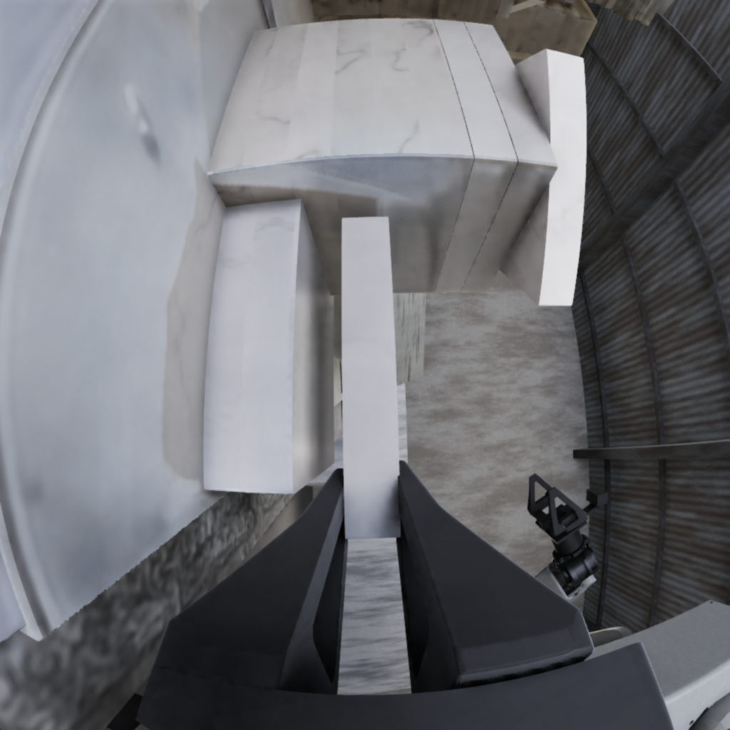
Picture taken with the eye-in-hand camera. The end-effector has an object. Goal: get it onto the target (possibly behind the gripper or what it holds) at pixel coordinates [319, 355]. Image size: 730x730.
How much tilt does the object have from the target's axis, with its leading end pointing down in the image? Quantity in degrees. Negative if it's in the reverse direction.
0
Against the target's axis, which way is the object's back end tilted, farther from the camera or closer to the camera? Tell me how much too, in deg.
Farther, 1°
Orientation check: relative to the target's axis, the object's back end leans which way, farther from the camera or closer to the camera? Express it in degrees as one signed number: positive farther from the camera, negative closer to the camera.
+1
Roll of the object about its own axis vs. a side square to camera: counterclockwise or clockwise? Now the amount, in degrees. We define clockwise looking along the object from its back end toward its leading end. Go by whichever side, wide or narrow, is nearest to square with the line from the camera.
Clockwise, 8°
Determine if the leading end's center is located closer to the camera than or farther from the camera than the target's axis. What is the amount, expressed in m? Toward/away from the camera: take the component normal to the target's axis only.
Unclear from this view: somewhere between 0.0120 m closer and 0.0010 m closer. I'd look again from closer, or from another side.
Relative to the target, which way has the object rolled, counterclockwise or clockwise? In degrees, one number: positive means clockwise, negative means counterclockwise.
+1
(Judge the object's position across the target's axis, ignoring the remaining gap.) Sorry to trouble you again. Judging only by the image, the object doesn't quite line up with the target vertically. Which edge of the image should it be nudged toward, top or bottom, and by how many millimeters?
Top, 11.6 mm
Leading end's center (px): (352, 382)
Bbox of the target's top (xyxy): [293, 183, 335, 496]
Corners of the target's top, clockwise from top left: (300, 183), (333, 289), (335, 464), (293, 496)
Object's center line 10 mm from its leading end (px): (376, 382)
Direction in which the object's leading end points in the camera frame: [-1.00, 0.03, 0.02]
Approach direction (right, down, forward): [-1.00, 0.03, 0.03]
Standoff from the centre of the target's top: 0.0139 m
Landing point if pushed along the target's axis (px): (318, 383)
